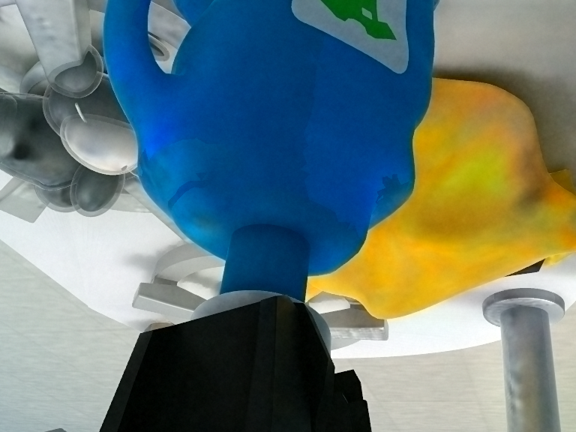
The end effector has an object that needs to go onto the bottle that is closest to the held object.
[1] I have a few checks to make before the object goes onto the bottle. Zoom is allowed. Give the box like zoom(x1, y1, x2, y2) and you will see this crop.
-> zoom(140, 222, 350, 432)
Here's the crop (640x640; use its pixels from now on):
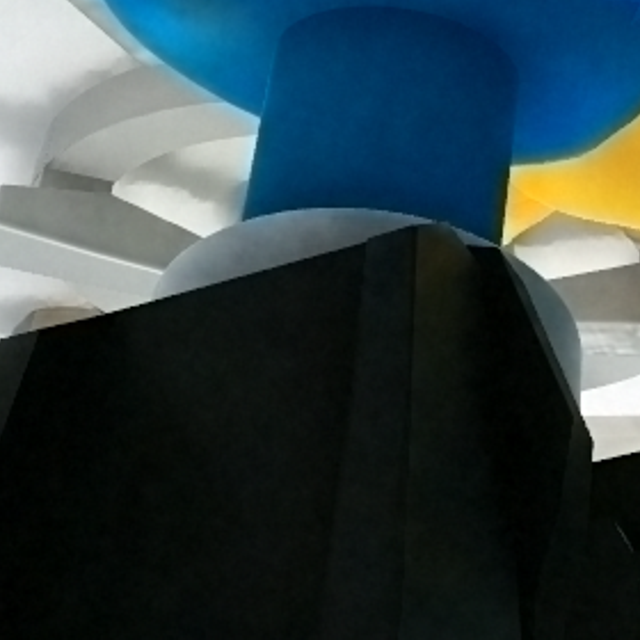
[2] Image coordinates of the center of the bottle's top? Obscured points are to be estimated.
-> [369, 252]
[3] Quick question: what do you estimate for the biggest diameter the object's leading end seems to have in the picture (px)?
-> 434 px
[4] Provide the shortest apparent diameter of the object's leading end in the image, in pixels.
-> 244 px
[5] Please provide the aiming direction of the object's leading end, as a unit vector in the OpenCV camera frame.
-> [0.07, -0.72, 0.69]
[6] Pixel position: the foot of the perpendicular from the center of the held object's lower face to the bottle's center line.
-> [357, 334]
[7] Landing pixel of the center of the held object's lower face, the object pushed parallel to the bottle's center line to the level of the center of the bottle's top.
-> [376, 253]
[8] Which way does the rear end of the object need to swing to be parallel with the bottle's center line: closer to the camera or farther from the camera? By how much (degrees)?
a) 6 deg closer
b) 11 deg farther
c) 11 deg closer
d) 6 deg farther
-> b
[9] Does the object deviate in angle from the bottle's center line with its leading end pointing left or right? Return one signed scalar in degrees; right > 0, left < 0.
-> -1
